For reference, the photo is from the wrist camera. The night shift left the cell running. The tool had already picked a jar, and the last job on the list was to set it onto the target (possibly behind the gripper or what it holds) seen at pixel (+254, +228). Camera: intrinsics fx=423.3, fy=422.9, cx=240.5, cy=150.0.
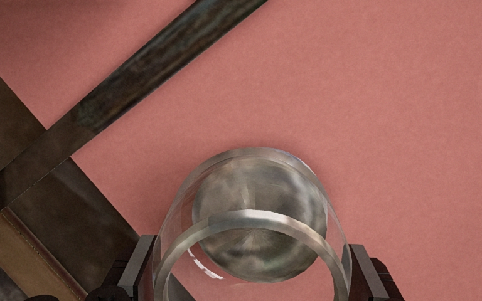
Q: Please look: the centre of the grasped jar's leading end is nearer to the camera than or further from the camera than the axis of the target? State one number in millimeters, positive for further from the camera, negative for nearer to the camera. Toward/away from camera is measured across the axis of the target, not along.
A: -6.9

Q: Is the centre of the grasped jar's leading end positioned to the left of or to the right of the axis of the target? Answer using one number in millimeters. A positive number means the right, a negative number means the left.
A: -2.5

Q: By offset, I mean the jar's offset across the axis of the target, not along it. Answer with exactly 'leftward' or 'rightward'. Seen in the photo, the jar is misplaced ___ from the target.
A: leftward

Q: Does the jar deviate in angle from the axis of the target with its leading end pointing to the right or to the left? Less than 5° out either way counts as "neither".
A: Left

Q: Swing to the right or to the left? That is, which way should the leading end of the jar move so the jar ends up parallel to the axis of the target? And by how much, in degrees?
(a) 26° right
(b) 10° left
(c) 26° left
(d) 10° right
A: d

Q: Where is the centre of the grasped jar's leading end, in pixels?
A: (251, 221)

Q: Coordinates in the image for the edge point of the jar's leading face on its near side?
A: (278, 154)

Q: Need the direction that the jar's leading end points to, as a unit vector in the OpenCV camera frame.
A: [0.03, -0.29, 0.96]

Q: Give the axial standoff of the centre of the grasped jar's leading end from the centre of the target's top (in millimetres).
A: 8.0

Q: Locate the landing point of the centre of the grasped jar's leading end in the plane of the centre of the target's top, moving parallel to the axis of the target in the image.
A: (254, 214)
